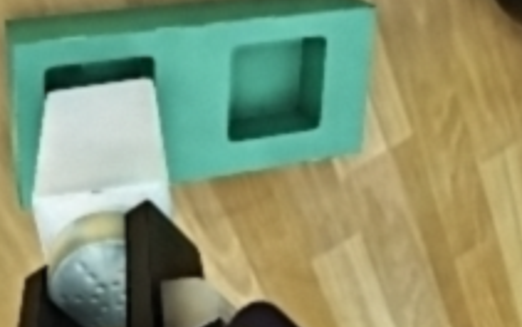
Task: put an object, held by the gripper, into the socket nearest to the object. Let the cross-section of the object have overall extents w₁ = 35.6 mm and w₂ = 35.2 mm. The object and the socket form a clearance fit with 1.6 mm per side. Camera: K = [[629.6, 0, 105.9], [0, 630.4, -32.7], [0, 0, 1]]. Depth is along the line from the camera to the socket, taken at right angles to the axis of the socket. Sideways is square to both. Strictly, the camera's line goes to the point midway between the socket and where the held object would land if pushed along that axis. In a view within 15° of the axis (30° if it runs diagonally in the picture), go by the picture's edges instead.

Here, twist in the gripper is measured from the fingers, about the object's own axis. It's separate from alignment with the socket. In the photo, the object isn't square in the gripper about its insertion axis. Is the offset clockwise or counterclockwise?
Clockwise
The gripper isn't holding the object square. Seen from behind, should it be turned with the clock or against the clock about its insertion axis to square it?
It should be turned against the clock.
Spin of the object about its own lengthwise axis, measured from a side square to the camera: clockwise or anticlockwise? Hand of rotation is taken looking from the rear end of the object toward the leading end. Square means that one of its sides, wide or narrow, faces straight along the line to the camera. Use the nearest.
Anticlockwise
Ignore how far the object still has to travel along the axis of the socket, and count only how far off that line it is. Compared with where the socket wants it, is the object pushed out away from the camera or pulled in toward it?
Pushed out
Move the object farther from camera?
No
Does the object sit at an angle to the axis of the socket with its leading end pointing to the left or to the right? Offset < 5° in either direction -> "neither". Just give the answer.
Right
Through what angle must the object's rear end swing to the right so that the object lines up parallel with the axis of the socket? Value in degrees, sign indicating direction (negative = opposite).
16
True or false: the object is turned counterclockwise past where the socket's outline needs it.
True
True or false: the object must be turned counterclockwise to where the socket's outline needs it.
False
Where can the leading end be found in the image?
(106, 126)
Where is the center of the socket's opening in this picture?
(101, 113)
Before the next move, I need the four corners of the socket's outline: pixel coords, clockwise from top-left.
(43, 67), (155, 54), (154, 154), (47, 171)
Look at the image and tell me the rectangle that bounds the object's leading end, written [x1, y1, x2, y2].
[44, 74, 165, 174]
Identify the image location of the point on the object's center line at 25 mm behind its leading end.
(107, 176)
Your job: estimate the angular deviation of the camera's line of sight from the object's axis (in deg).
36°
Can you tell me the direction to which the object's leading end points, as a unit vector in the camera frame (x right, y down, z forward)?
[-0.01, -0.37, 0.93]
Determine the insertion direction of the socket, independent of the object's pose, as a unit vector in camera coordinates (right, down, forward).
[-0.25, -0.24, 0.94]
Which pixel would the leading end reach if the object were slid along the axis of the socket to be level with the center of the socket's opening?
(102, 118)
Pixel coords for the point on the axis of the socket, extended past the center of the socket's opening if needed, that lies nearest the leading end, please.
(105, 121)
